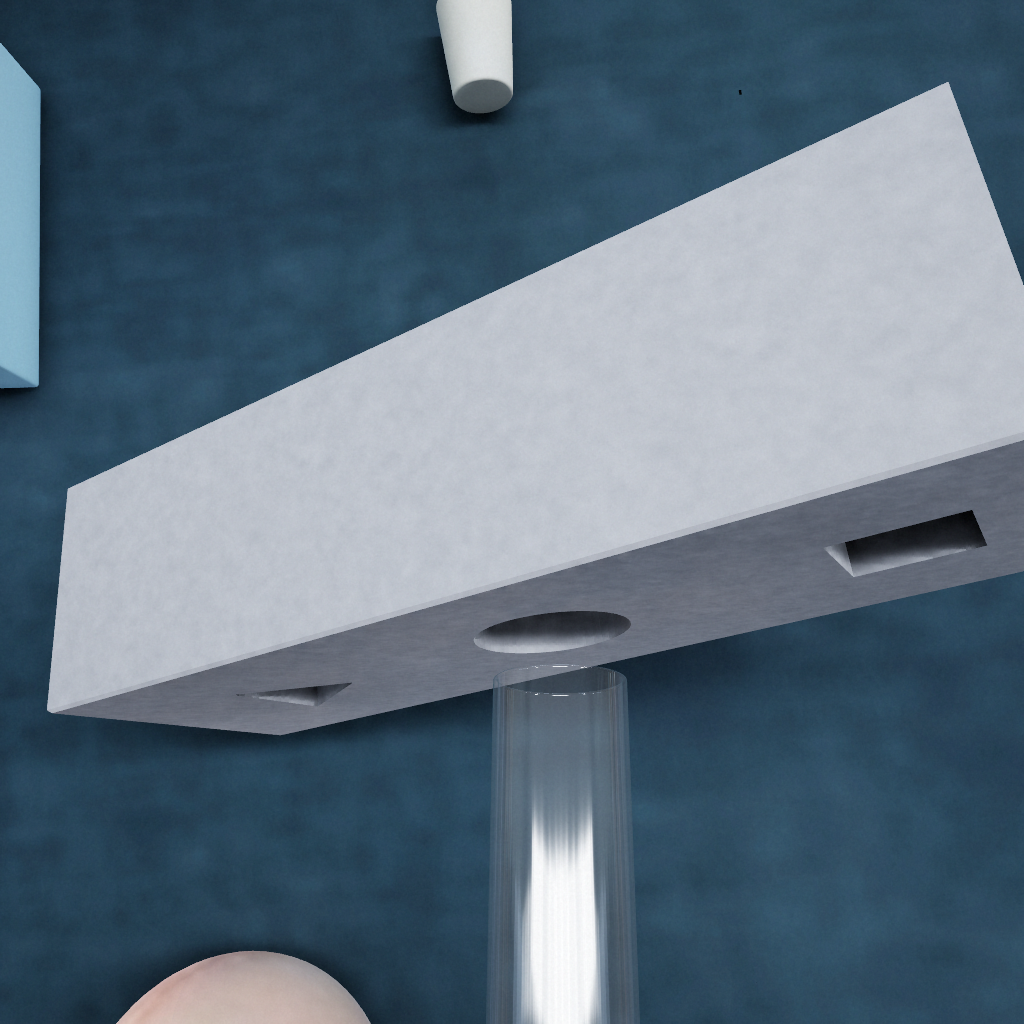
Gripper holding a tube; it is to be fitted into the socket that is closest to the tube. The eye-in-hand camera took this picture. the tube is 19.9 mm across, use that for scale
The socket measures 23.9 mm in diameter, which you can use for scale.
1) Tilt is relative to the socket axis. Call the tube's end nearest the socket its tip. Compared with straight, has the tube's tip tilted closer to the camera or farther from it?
Farther from the camera.
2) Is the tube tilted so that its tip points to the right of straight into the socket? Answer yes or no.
yes
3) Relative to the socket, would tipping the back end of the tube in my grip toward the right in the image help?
Yes
